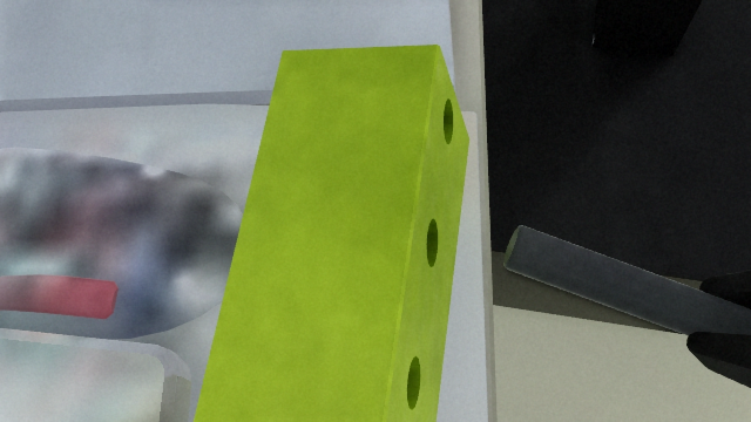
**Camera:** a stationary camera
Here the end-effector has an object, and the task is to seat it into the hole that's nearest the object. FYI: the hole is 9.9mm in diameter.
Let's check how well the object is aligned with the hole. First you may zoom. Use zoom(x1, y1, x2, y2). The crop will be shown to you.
zoom(330, 60, 690, 420)
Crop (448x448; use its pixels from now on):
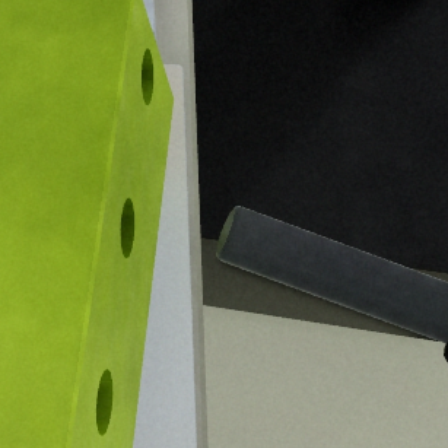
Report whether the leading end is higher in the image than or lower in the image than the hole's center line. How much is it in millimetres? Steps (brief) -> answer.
Leading end at (225, 231), hole at (127, 228)
Gap along the axis ≈ 15.6 mm
Pushed straight in, it lands at (128, 227)
Its miss has a component of 0.3 px toward the top of the picture
Scale that way ≈ 6.21 px/mm
Offset = 0.3 / 6.21 = 0.0 mm
So: 0.0 mm
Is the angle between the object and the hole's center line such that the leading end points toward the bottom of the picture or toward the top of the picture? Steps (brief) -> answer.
Leading end at (225, 231)
30 mm back along its center line: (406, 297)
If it were straight, that would be at (430, 239)
The difference has a component of 60.8 px toward the bottom of the picture
At about 6.61 px/mm, that's 60.8 / 6.61 = 9.2 mm
Its tail end leans asin(9.2 / 30) = 18° that way, so its leading end points toward the top of the picture
So: Up
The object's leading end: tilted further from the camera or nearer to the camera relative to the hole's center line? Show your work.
If it were straight, the object would be seen about 82° from end-on
It's seen about 99° from end-on
Its tail end leans 99 - 82 = 17° further from the camera, so its leading end points nearer to the camera
So: Nearer
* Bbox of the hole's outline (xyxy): [120, 197, 134, 258]
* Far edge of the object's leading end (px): (221, 228)
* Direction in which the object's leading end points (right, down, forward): [-0.94, -0.34, 0.01]
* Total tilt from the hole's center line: 25 degrees
